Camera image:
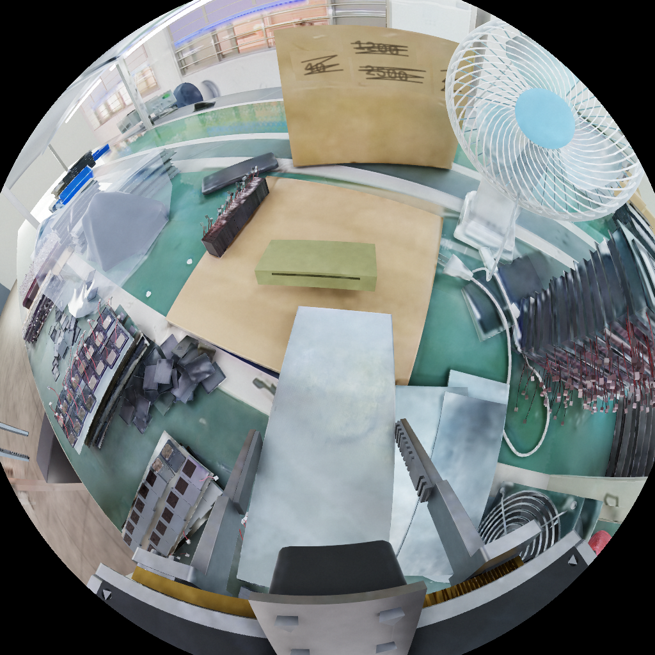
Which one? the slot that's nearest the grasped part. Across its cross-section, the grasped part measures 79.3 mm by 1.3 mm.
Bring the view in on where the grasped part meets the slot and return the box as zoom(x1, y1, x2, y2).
zoom(160, 250, 560, 650)
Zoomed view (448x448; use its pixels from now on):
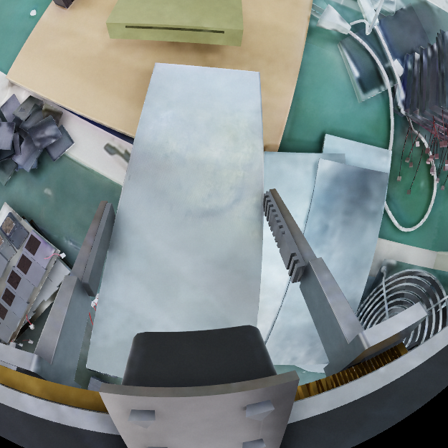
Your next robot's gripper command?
Shift the grasped part 30.6 mm left and 9.2 mm to the near side. Then push it straight in.
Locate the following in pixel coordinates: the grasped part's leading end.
(207, 67)
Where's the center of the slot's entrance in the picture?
(173, 28)
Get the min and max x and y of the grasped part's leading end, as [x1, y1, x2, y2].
[155, 62, 259, 73]
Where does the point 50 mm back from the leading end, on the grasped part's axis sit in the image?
(201, 124)
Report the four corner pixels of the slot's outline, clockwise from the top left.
(125, 25), (224, 31), (224, 33), (125, 28)
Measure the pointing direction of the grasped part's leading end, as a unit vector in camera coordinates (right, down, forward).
[0.12, -0.76, 0.64]
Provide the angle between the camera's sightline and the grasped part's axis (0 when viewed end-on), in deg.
46 deg
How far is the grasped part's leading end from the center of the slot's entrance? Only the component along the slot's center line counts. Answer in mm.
27.3 mm
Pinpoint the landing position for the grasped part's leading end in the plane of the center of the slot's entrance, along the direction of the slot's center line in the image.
(209, 43)
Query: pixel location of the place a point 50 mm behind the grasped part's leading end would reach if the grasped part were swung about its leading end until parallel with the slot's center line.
(201, 124)
